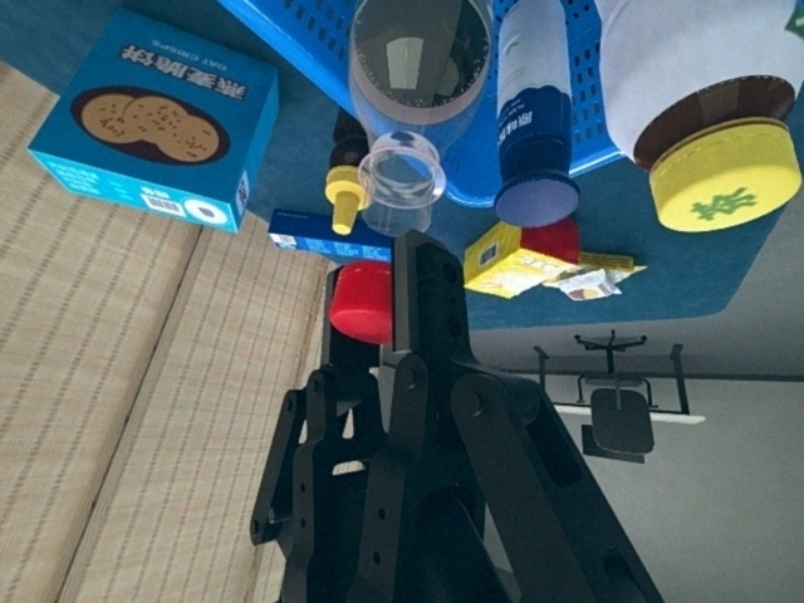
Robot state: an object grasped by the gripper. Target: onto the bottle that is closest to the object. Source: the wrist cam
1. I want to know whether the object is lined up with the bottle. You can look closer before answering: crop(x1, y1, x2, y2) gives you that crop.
crop(300, 170, 510, 380)
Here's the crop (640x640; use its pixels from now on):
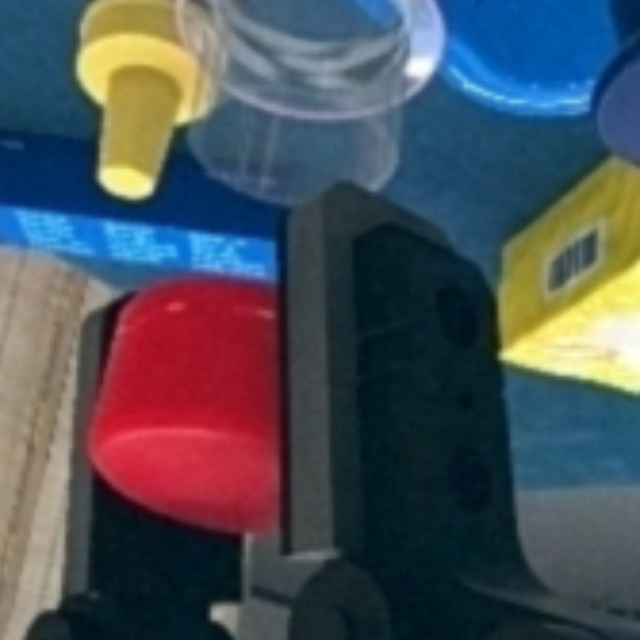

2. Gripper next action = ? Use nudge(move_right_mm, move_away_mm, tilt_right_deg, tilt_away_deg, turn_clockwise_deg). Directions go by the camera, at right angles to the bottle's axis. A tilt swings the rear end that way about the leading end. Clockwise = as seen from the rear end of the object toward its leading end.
nudge(1.4, -6.3, 3, 8, 0)

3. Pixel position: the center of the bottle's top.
(292, 151)

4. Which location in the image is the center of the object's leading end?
(249, 354)

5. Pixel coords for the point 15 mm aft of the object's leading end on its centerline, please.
(224, 471)

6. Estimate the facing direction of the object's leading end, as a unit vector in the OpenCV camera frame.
[0.16, -0.87, 0.47]

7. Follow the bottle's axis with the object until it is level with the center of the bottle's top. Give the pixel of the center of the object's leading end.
(276, 177)
